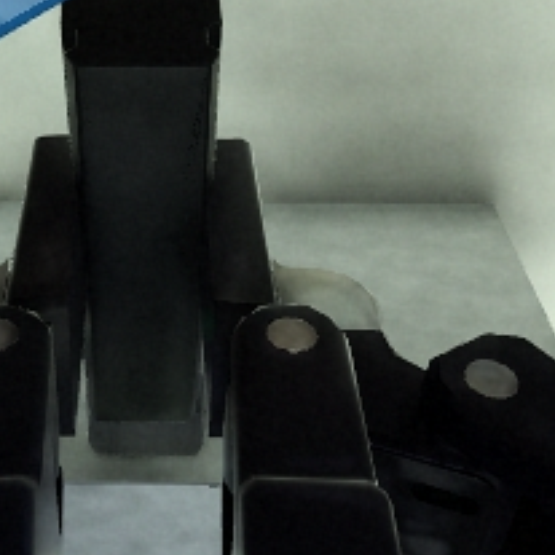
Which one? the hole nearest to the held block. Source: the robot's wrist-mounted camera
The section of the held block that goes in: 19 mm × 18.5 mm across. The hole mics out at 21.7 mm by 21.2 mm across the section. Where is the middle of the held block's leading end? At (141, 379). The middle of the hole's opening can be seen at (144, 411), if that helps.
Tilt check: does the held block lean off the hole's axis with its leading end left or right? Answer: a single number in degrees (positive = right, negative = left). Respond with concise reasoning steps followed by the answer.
Leading end at (141, 379)
50 mm back along its center line: (139, 147)
If it were straight, that would be at (138, 106)
The difference has a component of 0.6 px right
At about 7.65 px/mm, that's 0.6 / 7.65 = 0.1 mm
Its back end leans asin(0.1 / 50) = 0° that way
=> 0
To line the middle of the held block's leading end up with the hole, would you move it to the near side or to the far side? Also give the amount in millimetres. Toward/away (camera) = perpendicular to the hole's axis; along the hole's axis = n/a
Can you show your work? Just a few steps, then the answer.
Leading end at (141, 379), hole at (144, 411)
Gap along the axis ≈ 13.5 mm
Pushed straight in, it lands at (141, 436)
Its miss has a component of 24.5 px to the near side
Scale that way ≈ 4.11 px/mm
Offset = 24.5 / 4.11 = 6.0 mm
=> 6.0 mm to the far side
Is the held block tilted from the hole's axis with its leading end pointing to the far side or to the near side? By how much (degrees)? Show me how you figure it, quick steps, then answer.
Leading end at (141, 379)
50 mm back along its center line: (139, 147)
If it were straight, that would be at (138, 106)
The difference has a component of 34.6 px to the near side
At about 3.72 px/mm, that's 34.6 / 3.72 = 9.3 mm
Its back end leans asin(9.3 / 50) = 11° that way, so its leading end points to the far side
=> 11° to the far side
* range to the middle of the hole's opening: 17.7 cm
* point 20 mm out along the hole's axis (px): (144, 326)
